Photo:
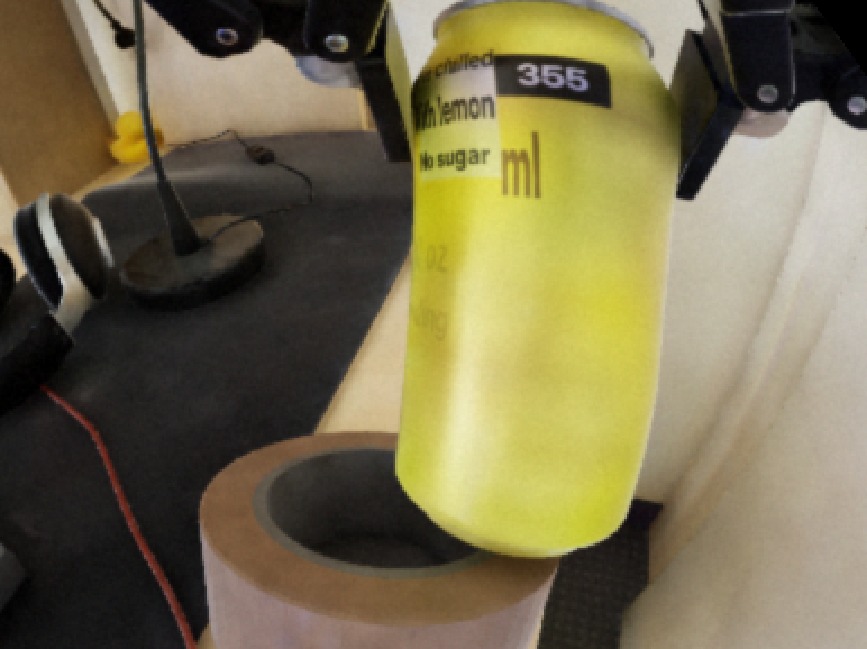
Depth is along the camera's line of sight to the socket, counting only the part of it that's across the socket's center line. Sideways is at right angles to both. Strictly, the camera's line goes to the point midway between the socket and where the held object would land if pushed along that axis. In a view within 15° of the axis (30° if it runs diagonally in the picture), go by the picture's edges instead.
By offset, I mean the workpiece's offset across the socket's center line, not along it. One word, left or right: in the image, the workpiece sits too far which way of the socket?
right
